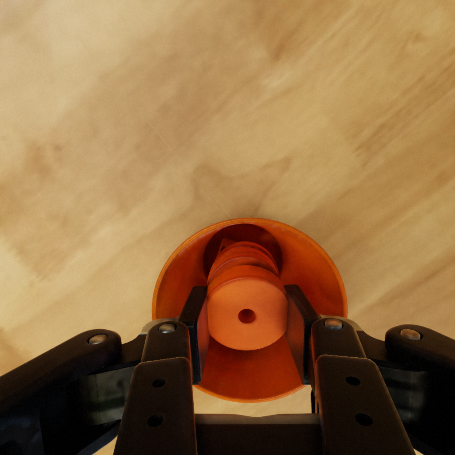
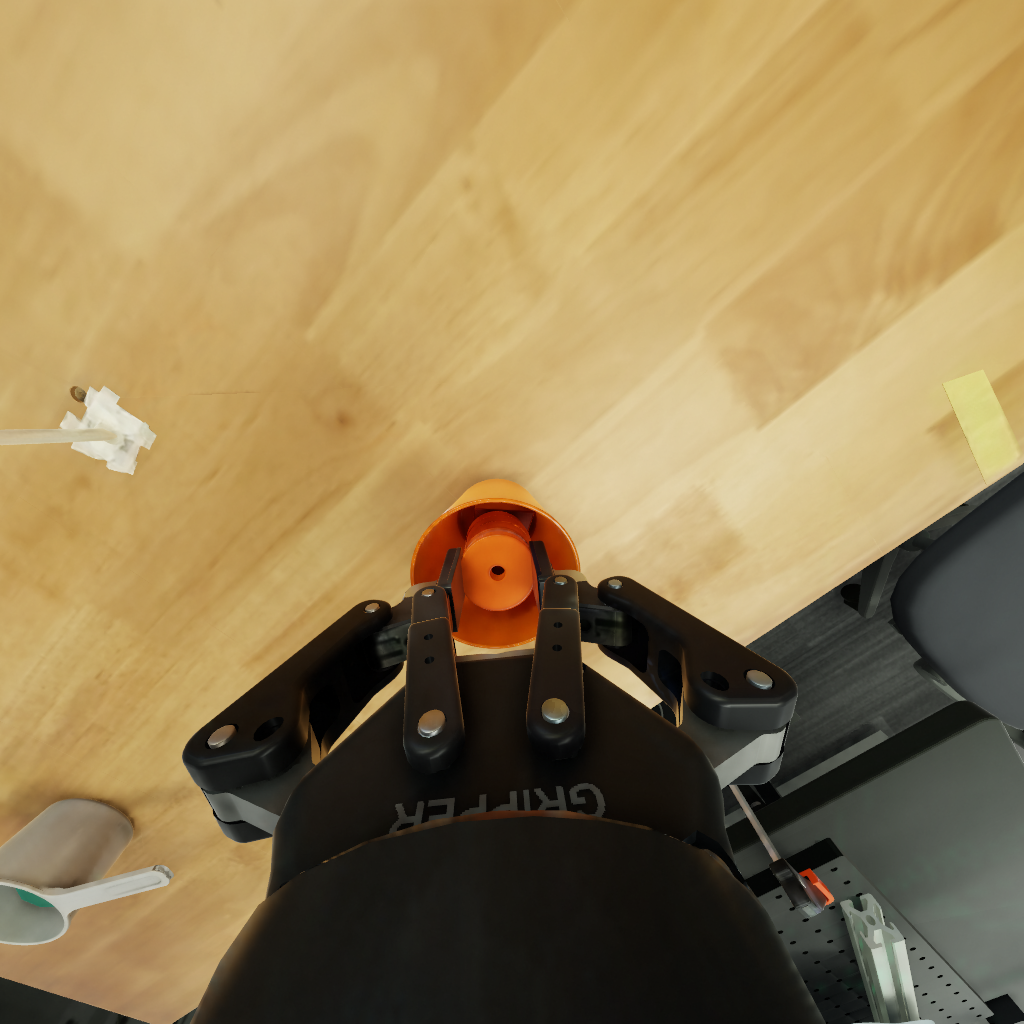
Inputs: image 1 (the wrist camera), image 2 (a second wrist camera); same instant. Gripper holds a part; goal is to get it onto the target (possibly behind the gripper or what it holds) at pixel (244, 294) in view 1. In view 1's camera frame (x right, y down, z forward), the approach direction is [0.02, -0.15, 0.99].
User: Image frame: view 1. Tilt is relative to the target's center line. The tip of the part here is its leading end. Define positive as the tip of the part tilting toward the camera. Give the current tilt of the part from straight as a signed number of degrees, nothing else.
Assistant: 13
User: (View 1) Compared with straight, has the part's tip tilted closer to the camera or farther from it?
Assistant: Closer to the camera.
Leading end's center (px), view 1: (245, 301)
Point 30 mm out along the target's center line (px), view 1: (247, 325)
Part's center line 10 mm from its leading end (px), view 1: (246, 316)
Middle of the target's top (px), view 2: (498, 560)
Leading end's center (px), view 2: (498, 567)
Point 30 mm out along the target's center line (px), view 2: (498, 592)
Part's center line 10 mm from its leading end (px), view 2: (498, 573)
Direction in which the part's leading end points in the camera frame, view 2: [-0.03, -0.10, 0.99]
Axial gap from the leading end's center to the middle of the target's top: 7.4 mm
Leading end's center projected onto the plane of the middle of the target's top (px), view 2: (498, 560)
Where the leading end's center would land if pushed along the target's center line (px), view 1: (244, 295)
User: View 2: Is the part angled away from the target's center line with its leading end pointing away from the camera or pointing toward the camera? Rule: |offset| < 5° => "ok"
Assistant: Away
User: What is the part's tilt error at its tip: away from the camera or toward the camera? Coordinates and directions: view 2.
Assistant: The tip is off by 13° away from the camera.
